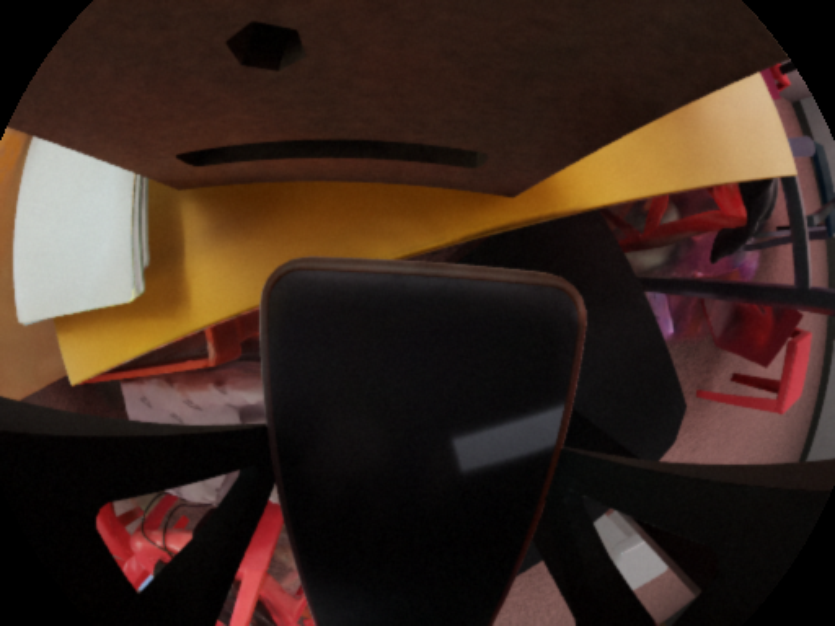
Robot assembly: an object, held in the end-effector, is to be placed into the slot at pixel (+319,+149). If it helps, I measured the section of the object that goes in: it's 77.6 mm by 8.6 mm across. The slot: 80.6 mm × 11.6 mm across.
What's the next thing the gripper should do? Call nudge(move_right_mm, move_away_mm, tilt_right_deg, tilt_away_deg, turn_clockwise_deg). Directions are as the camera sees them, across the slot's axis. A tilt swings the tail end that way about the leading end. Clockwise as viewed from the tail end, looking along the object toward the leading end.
nudge(-27.3, 4.7, 0, -1, 6)

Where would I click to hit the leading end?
(429, 261)

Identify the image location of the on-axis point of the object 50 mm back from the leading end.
(415, 462)

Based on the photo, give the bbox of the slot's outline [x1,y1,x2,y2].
[179, 139, 485, 166]

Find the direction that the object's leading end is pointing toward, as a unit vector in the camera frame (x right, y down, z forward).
[0.07, -0.99, -0.12]

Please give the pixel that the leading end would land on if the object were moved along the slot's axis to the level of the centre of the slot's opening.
(436, 150)

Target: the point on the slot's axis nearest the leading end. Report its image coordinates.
(307, 256)

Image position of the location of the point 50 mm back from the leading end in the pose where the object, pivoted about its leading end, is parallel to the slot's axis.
(415, 463)
